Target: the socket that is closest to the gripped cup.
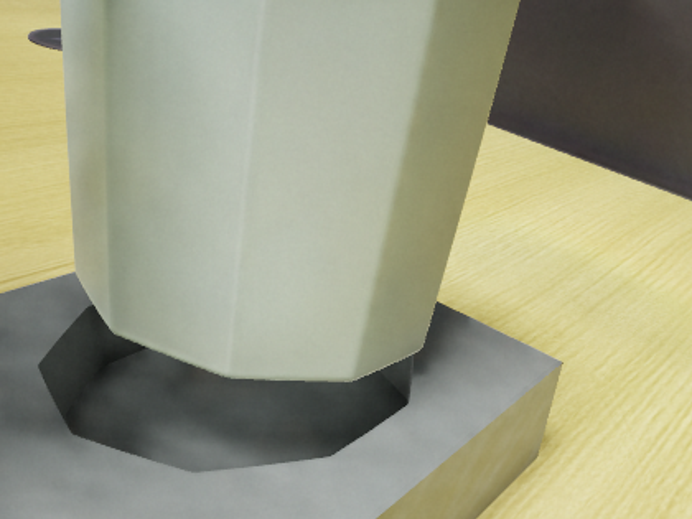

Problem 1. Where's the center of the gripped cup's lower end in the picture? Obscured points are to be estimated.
[269, 292]
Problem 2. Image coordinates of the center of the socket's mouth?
[245, 354]
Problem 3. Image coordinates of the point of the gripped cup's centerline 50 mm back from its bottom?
[295, 86]
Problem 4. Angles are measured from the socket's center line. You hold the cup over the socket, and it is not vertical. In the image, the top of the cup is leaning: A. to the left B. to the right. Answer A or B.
B
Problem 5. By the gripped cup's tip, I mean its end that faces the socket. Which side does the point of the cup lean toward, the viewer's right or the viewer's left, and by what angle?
The viewer's left, 7.2°
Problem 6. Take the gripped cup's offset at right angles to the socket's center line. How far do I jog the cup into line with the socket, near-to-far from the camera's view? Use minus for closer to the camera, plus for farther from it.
-7.5 mm
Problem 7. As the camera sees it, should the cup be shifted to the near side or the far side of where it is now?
the near side
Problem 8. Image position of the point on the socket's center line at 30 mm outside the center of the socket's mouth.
[239, 243]
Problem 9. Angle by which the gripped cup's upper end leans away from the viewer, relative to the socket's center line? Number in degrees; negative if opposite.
1.5
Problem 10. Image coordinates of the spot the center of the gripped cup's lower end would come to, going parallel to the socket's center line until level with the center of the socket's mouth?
[270, 337]
